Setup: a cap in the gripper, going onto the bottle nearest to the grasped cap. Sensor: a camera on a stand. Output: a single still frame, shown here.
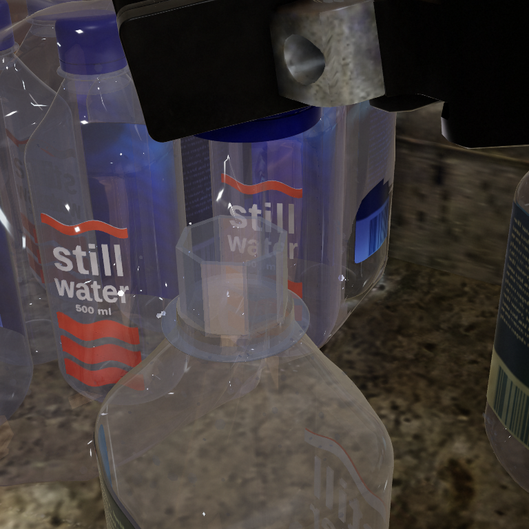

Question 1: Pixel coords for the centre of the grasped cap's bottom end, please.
(246, 115)
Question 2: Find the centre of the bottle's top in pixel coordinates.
(232, 239)
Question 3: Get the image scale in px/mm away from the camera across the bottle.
2.2
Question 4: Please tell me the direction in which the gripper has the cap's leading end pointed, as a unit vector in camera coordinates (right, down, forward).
[0.02, 0.87, 0.50]
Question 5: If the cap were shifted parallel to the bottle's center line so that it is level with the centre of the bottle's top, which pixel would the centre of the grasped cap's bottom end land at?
(250, 237)
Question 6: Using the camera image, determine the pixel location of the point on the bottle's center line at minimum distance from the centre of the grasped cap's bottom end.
(227, 116)
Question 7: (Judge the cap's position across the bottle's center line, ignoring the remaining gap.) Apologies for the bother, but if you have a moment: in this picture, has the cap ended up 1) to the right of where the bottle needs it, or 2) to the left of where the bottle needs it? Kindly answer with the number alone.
1
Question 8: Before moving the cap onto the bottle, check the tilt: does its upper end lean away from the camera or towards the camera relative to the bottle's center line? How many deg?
towards, 1°
